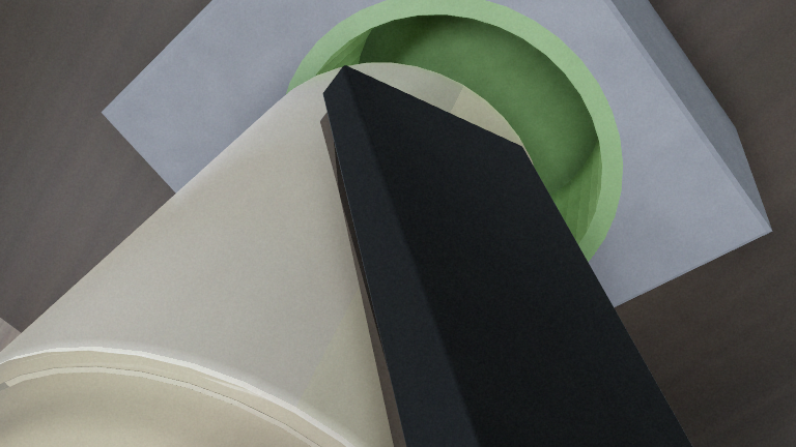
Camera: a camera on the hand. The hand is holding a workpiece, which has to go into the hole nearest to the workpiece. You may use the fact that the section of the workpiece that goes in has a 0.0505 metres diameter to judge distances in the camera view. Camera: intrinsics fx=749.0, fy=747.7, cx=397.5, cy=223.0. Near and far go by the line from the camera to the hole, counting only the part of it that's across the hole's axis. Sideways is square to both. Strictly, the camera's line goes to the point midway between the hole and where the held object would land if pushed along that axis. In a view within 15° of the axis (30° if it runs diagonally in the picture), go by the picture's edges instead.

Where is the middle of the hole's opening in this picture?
[440, 171]

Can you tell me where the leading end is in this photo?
[395, 202]

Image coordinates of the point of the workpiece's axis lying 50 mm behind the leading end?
[285, 403]

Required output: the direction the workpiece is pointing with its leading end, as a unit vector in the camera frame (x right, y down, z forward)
[0.24, -0.48, 0.84]

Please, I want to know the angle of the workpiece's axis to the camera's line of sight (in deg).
31°

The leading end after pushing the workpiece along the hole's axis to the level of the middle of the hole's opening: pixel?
[397, 197]

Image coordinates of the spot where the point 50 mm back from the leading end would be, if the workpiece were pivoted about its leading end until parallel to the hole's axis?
[281, 399]

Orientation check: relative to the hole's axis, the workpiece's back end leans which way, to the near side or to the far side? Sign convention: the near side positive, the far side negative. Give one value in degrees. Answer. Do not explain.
0

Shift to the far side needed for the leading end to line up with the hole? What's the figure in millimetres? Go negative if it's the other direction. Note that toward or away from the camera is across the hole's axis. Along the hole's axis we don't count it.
-8

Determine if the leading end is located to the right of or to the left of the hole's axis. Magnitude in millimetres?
Left, 4 mm

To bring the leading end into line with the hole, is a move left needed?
No
